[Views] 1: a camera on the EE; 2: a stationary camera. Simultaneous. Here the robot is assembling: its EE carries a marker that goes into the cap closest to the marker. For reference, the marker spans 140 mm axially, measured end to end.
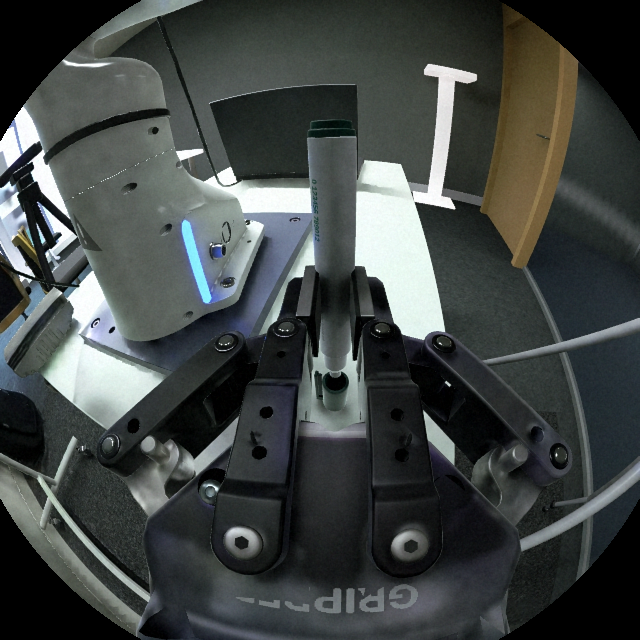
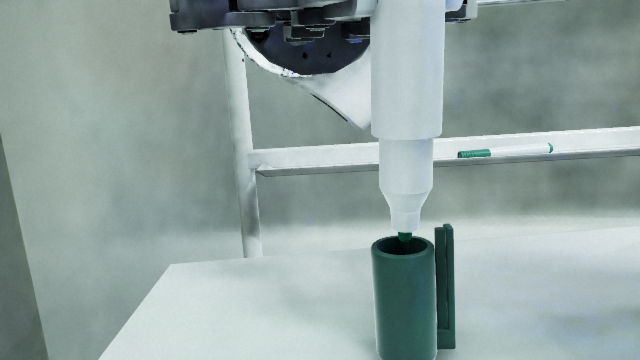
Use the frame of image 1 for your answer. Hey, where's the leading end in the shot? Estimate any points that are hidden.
[335, 377]
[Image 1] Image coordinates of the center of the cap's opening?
[335, 381]
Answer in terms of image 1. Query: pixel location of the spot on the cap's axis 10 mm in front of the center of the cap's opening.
[335, 373]
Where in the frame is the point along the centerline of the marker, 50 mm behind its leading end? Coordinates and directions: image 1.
[335, 319]
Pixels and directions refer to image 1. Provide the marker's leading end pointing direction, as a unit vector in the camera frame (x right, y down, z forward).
[0.04, 0.74, 0.67]
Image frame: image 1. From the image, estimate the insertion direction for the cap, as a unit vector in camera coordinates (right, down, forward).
[0.05, 0.67, 0.74]
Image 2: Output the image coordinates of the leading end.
[405, 241]
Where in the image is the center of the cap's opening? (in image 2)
[401, 245]
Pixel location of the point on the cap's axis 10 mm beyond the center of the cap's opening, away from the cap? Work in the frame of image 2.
[400, 211]
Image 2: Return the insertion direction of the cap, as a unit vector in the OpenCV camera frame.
[0.07, 0.97, 0.22]
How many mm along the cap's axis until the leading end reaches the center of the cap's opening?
2.0 mm
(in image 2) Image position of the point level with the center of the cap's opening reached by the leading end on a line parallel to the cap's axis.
[405, 248]
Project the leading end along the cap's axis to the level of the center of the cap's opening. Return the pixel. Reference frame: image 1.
[335, 378]
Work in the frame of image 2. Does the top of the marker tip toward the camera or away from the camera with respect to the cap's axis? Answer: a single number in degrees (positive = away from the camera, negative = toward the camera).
-5
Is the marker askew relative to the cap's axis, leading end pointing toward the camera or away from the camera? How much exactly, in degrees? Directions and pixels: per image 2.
away, 5°
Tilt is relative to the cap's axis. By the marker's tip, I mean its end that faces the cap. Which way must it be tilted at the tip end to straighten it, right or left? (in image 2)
right
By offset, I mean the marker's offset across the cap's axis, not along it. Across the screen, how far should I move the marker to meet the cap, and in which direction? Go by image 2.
0.9 mm to the left
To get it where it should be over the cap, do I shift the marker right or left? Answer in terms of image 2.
left
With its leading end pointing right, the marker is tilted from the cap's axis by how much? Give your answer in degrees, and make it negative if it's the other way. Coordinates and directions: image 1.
0
